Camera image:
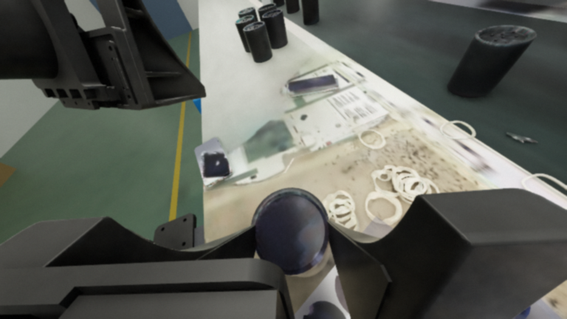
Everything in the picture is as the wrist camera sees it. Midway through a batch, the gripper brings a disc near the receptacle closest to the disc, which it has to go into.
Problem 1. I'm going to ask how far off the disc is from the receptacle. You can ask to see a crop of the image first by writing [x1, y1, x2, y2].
[220, 139, 400, 319]
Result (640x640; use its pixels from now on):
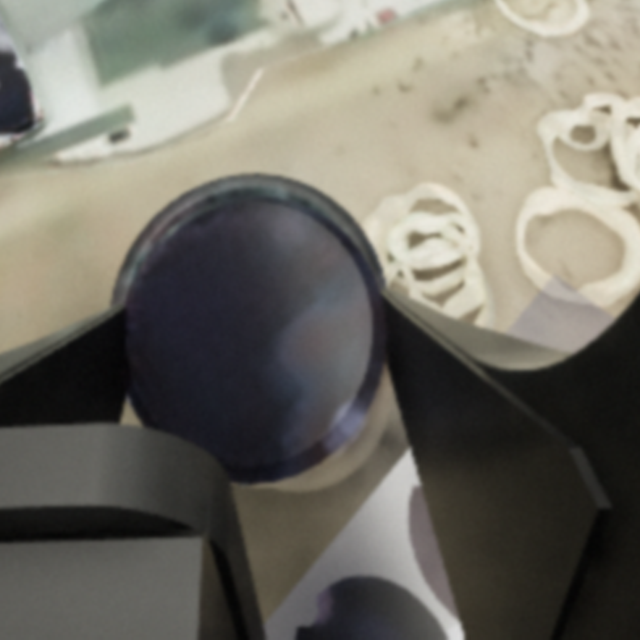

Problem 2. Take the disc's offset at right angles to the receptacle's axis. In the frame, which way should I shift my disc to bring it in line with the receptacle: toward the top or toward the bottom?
top

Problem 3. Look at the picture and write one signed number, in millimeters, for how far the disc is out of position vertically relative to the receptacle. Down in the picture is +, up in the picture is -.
+10.5 mm

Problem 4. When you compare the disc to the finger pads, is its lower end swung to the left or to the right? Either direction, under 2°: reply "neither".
right

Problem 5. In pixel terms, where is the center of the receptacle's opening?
(242, 300)

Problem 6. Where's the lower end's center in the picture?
(256, 333)

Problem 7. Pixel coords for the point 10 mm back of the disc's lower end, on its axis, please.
(247, 323)

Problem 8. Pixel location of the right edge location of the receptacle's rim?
(367, 291)

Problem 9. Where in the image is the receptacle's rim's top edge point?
(240, 187)

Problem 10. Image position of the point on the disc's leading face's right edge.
(386, 326)

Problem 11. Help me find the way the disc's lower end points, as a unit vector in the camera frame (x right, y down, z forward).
[0.23, 0.57, 0.79]

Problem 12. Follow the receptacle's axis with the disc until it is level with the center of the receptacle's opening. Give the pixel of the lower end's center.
(262, 343)
